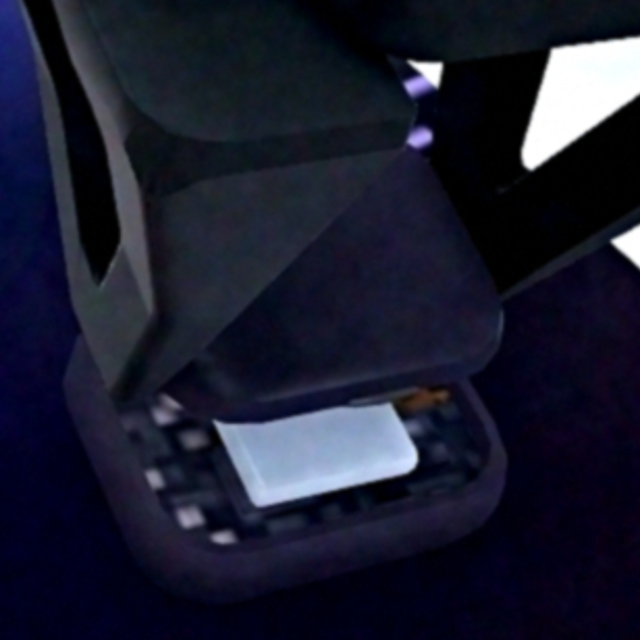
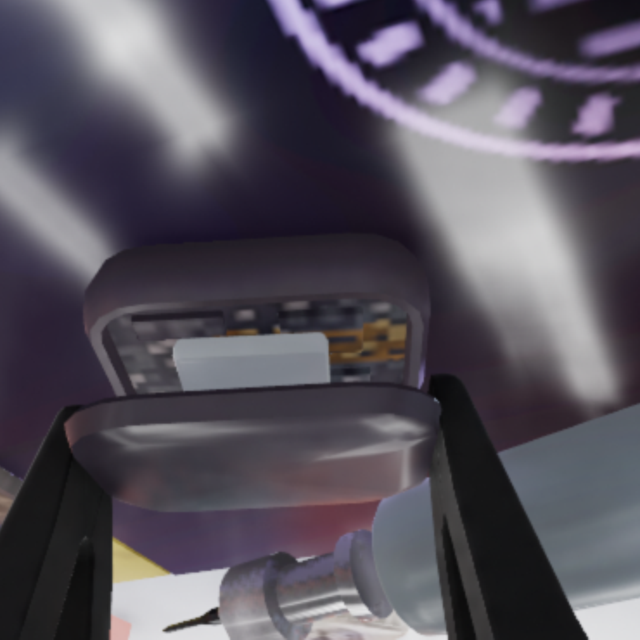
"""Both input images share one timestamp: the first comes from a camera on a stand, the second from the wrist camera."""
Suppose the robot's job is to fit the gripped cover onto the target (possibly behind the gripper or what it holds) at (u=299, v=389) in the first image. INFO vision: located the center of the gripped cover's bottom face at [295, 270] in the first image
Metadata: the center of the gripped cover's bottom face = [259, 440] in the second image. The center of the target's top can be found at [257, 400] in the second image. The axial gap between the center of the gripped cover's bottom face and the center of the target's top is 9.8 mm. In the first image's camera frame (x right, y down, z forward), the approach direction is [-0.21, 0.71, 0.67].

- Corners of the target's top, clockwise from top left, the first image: [176, 323], [337, 294], [426, 456], [258, 494]
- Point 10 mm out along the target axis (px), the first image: [319, 329]
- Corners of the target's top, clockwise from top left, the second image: [169, 359], [329, 352], [333, 435], [196, 441]
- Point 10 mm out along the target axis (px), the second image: [257, 470]
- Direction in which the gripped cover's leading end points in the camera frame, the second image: [-0.03, -0.85, 0.53]
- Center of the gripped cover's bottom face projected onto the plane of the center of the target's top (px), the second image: [259, 368]
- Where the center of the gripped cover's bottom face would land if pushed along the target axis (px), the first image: [277, 329]
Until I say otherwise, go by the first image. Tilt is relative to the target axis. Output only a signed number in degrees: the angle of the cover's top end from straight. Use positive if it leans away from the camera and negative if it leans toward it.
-5
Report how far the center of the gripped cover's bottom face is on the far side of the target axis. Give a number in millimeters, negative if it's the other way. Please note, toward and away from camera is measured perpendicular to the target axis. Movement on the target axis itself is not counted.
7.6
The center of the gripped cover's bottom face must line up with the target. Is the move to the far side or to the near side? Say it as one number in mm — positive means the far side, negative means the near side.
-7.6
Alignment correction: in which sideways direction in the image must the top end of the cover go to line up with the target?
Left
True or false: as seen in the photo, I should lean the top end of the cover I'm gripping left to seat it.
True
